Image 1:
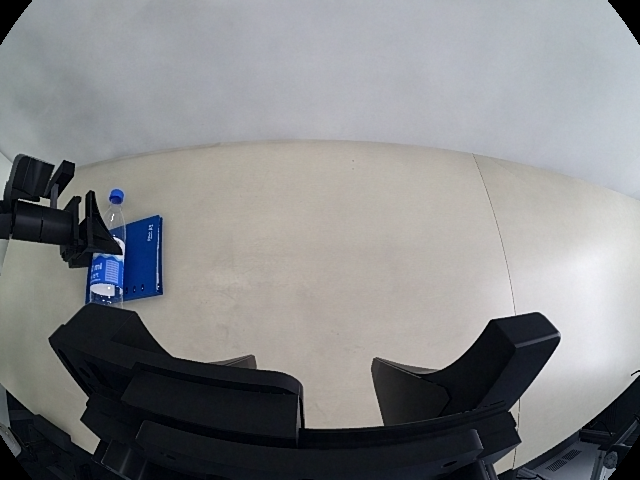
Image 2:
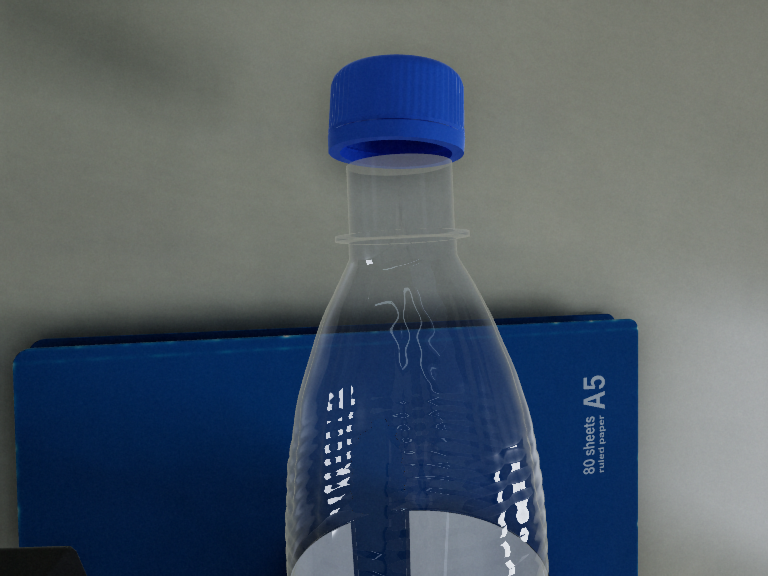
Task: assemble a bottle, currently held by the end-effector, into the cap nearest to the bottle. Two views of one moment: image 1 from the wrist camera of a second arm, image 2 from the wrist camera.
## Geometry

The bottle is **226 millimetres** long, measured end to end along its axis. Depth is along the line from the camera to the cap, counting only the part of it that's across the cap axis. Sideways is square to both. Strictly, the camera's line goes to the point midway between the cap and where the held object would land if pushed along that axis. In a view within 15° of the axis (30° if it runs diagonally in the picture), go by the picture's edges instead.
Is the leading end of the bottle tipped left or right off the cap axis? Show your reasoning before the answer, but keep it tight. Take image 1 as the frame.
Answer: Leading end at (116, 201)
50 mm back along its center line: (113, 221)
If it were straight, that would be at (112, 222)
The difference has a component of 0.9 px right
At about 0.47 px/mm, that's 0.9 / 0.47 = 1.9 mm
Its tail end leans asin(1.9 / 50) = 2° that way, so its leading end points left
So: Left
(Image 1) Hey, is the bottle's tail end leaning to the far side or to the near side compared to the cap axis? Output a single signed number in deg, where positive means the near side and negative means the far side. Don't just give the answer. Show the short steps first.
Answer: If it were straight, the bottle would be seen about 56° from end-on
It's seen about 54° from end-on
Its tail end leans 56 - 54 = 2° to the near side, so its leading end points to the far side
So: 2
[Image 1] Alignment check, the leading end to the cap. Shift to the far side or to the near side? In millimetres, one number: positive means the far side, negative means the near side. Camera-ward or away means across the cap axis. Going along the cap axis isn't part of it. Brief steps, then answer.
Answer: Image 1: leading end at (116, 201), cap at (115, 199)
Image 2: leading end at (398, 165), cap at (396, 154)
Let g be the gap along the axis, d the offset away from image 1's camera, and s the offset to the right in image 1
s ≈ 2.6 mm
In image 1 it looks 1.9 mm out along the axis: 0.83 g + 0.56 d = 1.9
In image 2 it looks 0.7 mm across the axis (right is positive): -0.91 d + 0.41 s = 0.7
Solving: g = 2.0 mm, d = 0.4 mm
So: -0.4
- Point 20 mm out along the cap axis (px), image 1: (113, 208)
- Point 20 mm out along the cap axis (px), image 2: (394, 240)
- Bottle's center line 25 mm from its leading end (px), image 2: (403, 270)
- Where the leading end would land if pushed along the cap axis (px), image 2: (399, 157)
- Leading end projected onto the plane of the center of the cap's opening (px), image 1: (116, 200)
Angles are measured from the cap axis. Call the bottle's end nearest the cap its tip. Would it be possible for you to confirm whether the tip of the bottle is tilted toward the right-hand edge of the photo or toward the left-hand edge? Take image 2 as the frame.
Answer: It is tilted toward the left-hand edge.
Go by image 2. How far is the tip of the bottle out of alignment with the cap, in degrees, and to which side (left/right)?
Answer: 4 degrees, left
